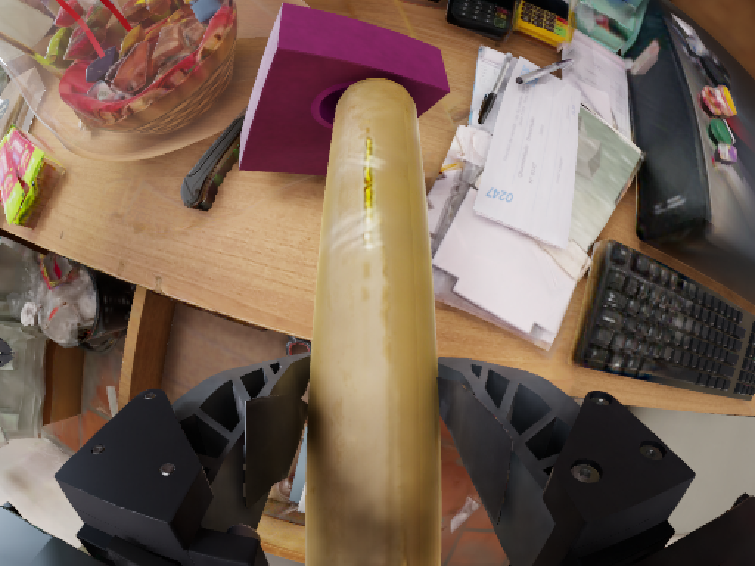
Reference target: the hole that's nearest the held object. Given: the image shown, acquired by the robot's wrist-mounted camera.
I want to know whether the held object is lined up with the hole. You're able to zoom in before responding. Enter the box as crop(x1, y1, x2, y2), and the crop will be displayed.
crop(170, 20, 550, 400)
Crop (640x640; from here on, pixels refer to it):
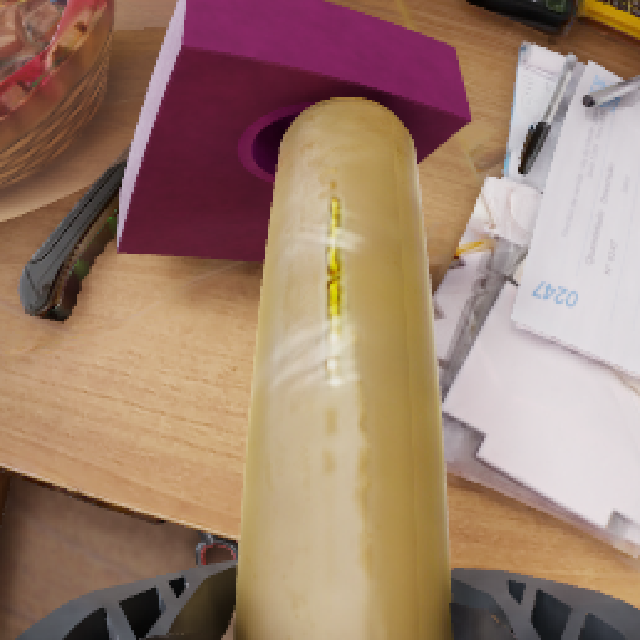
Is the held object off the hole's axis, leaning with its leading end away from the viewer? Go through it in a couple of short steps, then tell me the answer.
If it were straight, the held object would be seen about 56° from end-on
It's seen about 37° from end-on
Its back end leans 56 - 37 = 19° toward the viewer, so its leading end points away from the viewer
Answer: Yes
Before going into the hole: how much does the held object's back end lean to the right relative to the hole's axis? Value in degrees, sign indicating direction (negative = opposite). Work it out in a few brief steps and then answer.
Leading end at (347, 148)
50 mm back along its center line: (346, 259)
If it were straight, that would be at (361, 288)
The difference has a component of 13.3 px to the left
At about 3.58 px/mm, that's 13.3 / 3.58 = 3.7 mm
Its back end leans asin(3.7 / 50) = 4° that way, so its leading end points to the right
Answer: -4
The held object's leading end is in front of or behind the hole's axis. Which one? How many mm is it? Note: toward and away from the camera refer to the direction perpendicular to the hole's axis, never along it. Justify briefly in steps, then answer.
Leading end at (347, 148), hole at (315, 149)
Gap along the axis ≈ 9.0 mm
Pushed straight in, it lands at (345, 126)
Its miss has a component of 20.1 px toward the viewer
Scale that way ≈ 1.64 px/mm
Offset = 20.1 / 1.64 = 12.3 mm
Answer: In front, 12.3 mm
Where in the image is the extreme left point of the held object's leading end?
(285, 151)
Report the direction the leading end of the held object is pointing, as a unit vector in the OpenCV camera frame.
[0.00, -0.92, 0.40]
